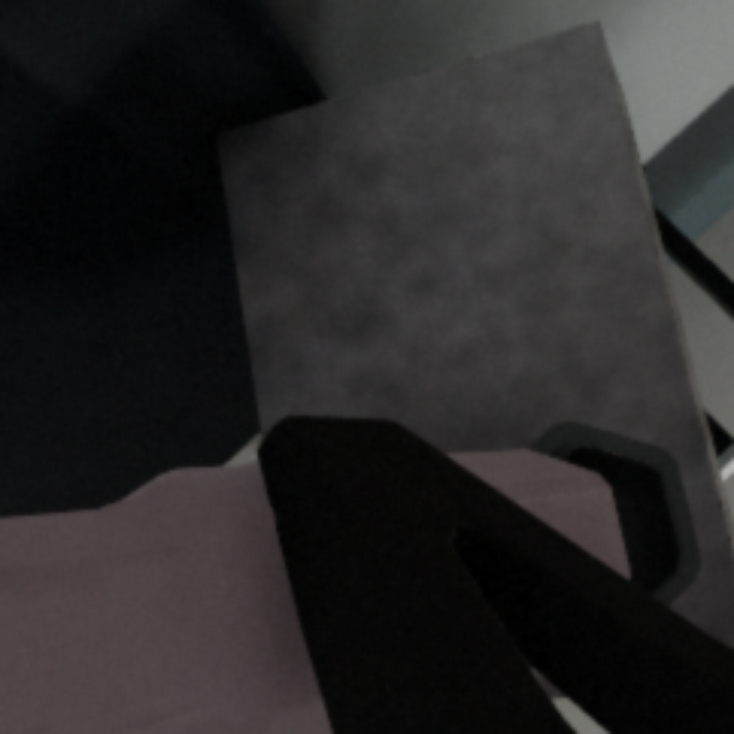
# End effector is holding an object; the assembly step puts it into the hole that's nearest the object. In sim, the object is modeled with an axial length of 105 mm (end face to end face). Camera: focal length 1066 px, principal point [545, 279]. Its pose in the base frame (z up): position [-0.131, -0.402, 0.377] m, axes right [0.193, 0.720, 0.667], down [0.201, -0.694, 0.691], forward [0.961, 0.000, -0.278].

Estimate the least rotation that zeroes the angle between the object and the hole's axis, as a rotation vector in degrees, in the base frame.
[0, 9, -16]
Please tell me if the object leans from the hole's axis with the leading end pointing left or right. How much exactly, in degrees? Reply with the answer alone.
Right, 18 deg
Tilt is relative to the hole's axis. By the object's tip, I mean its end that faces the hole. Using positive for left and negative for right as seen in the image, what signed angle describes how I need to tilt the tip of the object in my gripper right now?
18°
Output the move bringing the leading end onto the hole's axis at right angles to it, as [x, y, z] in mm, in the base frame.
[0.0, 0.7, -0.2]
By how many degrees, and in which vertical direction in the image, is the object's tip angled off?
4° up
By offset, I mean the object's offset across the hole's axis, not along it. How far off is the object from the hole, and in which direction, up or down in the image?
0.6 mm down
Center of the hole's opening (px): [587, 534]
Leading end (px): [548, 546]
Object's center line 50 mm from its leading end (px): [226, 618]
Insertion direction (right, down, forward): [0.19, 0.20, 0.96]
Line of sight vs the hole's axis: 9 deg
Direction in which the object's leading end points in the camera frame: [0.48, 0.11, 0.87]
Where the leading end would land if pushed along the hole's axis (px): [584, 538]
